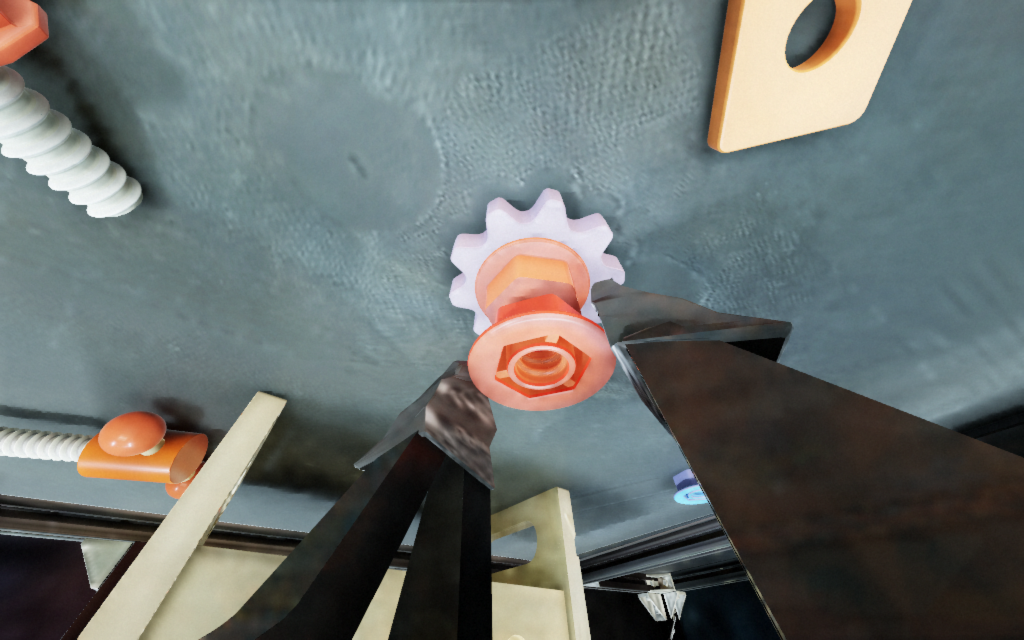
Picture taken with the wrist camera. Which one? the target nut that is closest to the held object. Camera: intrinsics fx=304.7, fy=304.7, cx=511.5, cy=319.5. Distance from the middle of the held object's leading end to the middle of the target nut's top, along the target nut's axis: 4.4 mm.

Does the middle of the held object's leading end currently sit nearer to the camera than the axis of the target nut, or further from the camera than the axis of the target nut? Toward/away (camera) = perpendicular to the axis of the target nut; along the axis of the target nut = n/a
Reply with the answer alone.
Further
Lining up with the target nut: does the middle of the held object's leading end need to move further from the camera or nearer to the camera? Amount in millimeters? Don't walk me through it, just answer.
Nearer, 2.4 mm
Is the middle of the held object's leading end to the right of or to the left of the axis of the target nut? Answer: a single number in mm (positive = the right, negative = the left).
0.3
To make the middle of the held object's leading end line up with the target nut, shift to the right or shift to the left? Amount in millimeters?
Left, 0.3 mm
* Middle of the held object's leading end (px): (537, 333)
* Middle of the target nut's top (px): (534, 316)
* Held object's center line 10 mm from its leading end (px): (540, 362)
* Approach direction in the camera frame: [-0.01, -0.66, 0.75]
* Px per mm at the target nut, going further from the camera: 2.8
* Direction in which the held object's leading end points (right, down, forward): [-0.01, -0.66, 0.75]
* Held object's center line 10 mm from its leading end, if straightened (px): (541, 362)
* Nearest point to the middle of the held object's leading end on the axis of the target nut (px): (535, 327)
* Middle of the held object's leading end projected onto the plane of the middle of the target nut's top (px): (536, 322)
